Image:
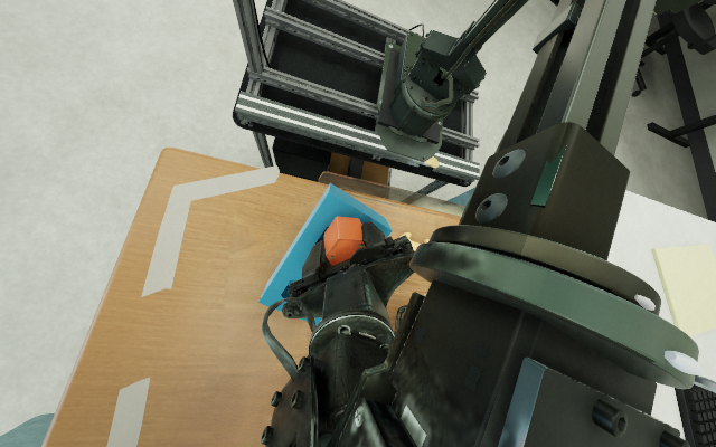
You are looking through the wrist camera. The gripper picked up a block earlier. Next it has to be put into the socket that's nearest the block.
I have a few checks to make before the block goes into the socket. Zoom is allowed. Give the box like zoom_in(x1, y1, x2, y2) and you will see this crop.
zoom_in(280, 170, 400, 290)
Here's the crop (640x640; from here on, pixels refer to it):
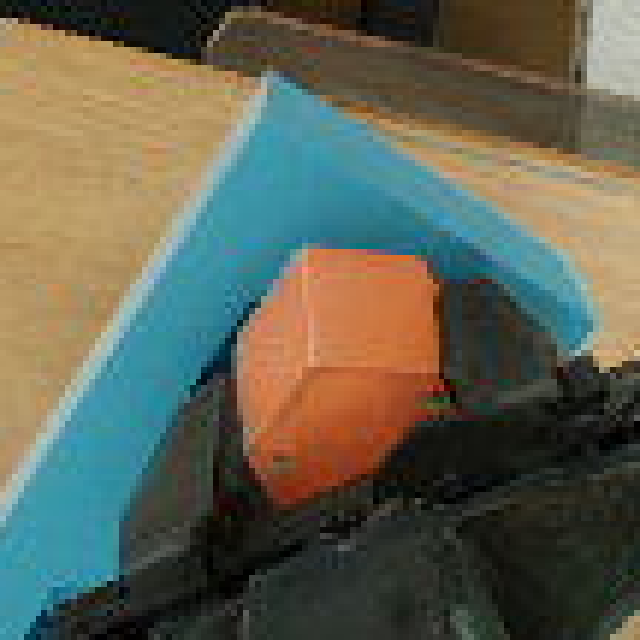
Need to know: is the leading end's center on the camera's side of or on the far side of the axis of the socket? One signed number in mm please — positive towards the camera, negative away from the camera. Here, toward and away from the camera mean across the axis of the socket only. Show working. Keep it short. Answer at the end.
Leading end at [352, 339], socket at [307, 399]
Gap along the axis ≈ 4.8 mm
Pushed straight in, it lands at [351, 329]
Its miss has a component of 68.8 px towards the camera
Scale that way ≈ 4.51 px/mm
Offset = 68.8 / 4.51 = 15.3 mm
Final answer: 15.3
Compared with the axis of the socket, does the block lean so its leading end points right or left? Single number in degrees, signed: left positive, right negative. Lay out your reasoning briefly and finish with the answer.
Leading end at [352, 339]
30 mm back along its center line: [368, 434]
If it were straight, that would be at [359, 419]
The difference has a component of 8.0 px right
At about 6.0 px/mm, that's 8.0 / 6.0 = 1.3 mm
Its tail end leans asin(1.3 / 30) = 2° that way, so its leading end points left
Final answer: 2
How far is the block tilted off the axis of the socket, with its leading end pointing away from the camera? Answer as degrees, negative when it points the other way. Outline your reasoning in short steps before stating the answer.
Leading end at [352, 339]
30 mm back along its center line: [368, 434]
If it were straight, that would be at [359, 419]
The difference has a component of 16.2 px away from the camera
At about 5.2 px/mm, that's 16.2 / 5.2 = 3.1 mm
Its tail end leans asin(3.1 / 30) = 6° that way, so its leading end points towards the camera
Final answer: -6
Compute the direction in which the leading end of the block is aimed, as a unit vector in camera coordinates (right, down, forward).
[-0.13, -0.49, 0.86]
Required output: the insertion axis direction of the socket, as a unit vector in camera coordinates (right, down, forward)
[-0.09, -0.39, 0.91]
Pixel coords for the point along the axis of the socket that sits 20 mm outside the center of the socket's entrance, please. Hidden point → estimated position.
[307, 453]
